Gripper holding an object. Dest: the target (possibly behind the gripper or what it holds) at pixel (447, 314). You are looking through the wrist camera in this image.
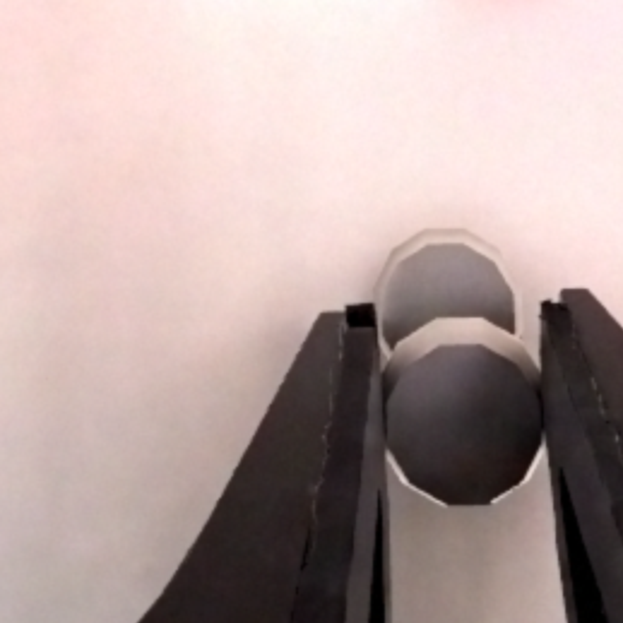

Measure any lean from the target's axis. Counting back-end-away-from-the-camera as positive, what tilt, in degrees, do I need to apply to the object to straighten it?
-6 degrees
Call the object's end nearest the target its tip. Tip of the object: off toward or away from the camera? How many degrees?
Toward, 6°
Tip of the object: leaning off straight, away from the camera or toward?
Toward
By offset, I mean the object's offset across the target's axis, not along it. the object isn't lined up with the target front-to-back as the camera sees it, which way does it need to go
forward, toward the camera
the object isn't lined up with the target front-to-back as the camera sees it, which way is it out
back, away from the camera
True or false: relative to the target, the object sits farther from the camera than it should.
True
